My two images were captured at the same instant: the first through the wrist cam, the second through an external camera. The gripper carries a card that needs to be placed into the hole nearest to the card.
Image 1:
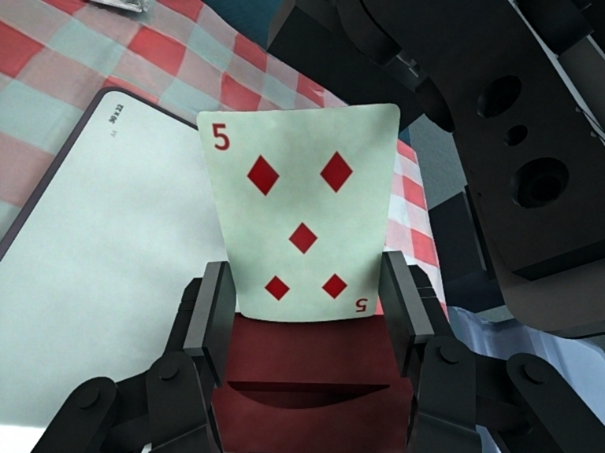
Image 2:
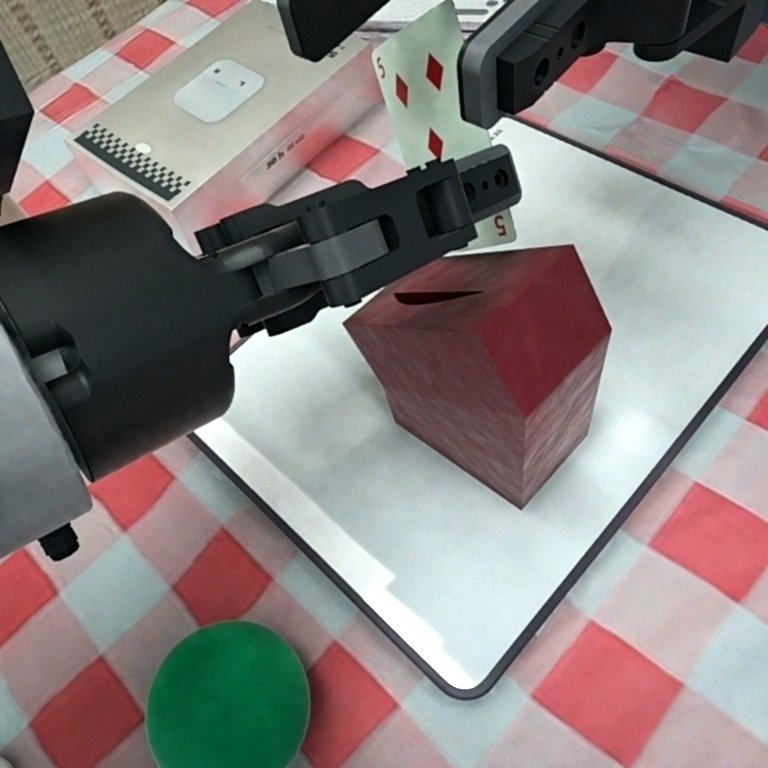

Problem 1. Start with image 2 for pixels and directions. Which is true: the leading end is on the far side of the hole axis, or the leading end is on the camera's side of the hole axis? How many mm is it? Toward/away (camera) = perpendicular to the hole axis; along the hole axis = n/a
far side, 15.4 mm
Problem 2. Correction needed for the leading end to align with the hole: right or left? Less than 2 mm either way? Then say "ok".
left
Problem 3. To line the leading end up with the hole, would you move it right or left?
left
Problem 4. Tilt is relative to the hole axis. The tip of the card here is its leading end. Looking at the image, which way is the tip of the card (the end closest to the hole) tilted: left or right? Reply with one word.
left
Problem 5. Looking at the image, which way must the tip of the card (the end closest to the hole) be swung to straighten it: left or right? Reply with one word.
right
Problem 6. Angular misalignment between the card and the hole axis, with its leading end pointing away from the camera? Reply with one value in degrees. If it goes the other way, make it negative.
-10
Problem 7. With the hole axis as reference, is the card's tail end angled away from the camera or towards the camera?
away
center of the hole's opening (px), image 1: (307, 395)
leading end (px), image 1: (307, 318)
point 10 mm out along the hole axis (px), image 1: (307, 388)
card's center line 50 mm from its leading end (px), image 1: (302, 220)
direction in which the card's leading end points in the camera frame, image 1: [0.04, 0.81, 0.59]
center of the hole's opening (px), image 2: (427, 298)
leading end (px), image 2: (469, 249)
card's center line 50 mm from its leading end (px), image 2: (433, 126)
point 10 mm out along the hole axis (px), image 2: (415, 277)
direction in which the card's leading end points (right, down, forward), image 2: [0.32, 0.91, 0.27]
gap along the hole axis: 3.9 mm
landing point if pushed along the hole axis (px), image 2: (473, 257)
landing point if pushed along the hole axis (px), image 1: (307, 322)
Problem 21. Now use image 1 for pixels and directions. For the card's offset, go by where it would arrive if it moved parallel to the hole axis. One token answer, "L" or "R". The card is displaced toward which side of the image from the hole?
R
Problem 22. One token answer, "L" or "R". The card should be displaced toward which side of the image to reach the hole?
L
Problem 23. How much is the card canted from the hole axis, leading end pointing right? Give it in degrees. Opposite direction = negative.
1
